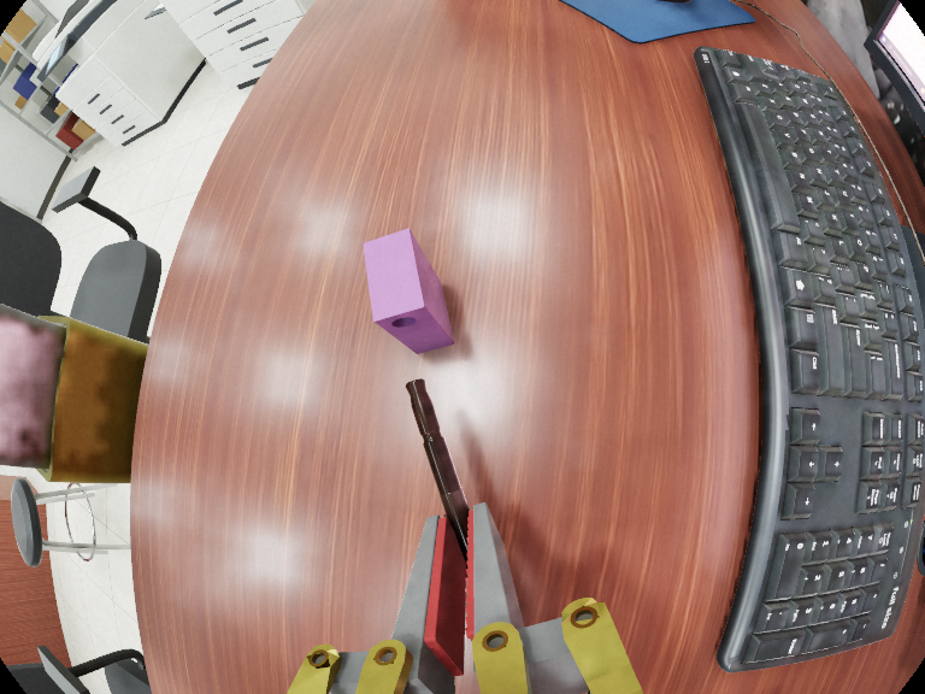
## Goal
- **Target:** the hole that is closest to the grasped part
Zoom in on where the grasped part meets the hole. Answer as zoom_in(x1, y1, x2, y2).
zoom_in(300, 270, 510, 480)
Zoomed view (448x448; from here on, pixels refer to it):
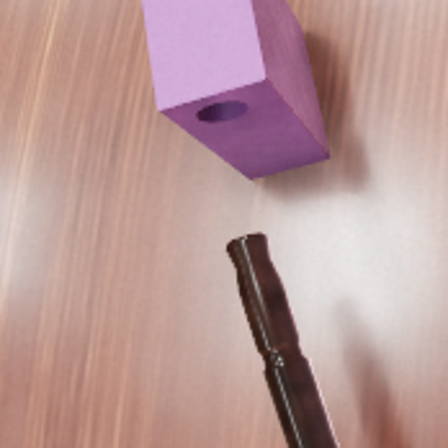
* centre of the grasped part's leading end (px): x=245, y=238
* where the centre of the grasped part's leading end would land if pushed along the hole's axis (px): x=221, y=111
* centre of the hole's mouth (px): x=222, y=112
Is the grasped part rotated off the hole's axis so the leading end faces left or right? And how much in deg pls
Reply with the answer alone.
6° left
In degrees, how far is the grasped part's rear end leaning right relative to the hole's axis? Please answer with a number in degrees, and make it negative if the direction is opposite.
+6
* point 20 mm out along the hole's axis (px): x=241, y=213
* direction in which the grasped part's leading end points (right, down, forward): [-0.31, -0.93, 0.19]
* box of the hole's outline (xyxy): [196, 101, 248, 122]
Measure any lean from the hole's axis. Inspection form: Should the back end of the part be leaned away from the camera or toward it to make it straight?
The back end should be leaned 4° toward the camera.
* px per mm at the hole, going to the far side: 1.9
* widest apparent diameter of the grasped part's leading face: 45 px
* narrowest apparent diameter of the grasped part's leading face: 7 px
